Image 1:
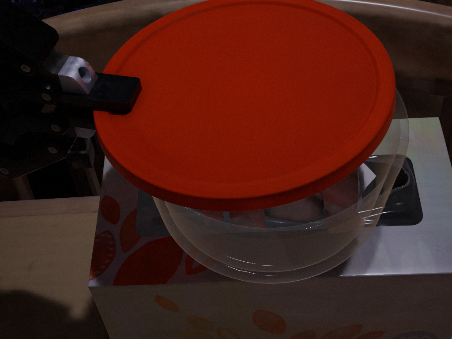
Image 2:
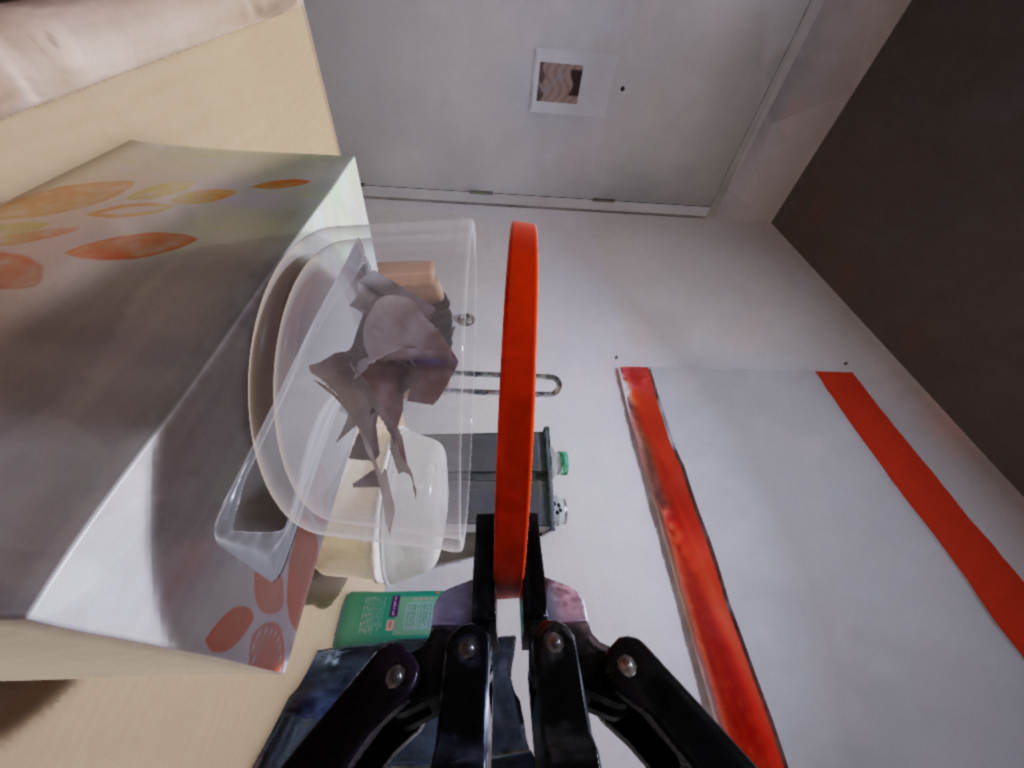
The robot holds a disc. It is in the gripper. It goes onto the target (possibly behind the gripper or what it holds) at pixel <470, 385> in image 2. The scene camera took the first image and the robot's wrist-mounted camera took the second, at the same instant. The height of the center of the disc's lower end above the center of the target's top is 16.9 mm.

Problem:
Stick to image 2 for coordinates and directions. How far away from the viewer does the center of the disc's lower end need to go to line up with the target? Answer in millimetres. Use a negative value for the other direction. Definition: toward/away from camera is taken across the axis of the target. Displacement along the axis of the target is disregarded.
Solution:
11

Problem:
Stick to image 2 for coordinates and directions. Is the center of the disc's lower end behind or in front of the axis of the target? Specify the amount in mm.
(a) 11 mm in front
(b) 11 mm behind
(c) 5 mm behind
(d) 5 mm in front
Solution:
a

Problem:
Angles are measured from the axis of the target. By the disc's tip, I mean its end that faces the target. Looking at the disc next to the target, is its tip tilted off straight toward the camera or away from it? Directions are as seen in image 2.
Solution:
Its tip is tilted off away from the camera.

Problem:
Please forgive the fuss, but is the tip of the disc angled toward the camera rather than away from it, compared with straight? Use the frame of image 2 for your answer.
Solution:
No

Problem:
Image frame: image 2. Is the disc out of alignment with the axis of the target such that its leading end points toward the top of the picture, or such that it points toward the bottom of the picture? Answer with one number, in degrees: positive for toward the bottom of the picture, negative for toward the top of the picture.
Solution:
-1

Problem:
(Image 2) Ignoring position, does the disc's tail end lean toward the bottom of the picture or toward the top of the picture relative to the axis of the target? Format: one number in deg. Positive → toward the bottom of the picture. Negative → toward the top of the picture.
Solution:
1

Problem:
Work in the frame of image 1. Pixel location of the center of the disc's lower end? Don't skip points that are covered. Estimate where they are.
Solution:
[242, 94]

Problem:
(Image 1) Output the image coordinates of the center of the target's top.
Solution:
[268, 118]

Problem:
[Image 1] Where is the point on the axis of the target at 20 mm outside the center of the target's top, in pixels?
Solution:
[268, 92]

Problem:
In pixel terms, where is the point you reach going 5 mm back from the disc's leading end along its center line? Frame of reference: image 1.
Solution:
[241, 87]

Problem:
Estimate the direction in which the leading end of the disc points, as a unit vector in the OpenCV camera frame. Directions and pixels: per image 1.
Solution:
[0.12, 0.66, 0.74]

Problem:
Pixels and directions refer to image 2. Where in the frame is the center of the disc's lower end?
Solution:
[505, 404]

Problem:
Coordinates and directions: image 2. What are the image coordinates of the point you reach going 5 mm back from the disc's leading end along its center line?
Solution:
[516, 405]

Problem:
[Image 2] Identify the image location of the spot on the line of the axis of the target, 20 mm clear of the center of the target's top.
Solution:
[510, 386]

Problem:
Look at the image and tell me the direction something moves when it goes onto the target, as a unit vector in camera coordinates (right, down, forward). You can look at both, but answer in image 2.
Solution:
[-1.00, -0.03, -0.08]

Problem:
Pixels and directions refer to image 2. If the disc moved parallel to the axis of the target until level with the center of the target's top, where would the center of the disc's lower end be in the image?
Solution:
[469, 403]

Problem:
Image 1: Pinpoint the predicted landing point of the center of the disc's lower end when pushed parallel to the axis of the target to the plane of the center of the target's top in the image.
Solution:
[243, 116]

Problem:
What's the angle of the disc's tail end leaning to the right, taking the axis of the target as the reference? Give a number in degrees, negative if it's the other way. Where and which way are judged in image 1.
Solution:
-4

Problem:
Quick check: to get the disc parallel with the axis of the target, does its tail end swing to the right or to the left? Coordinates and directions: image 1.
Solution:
Right
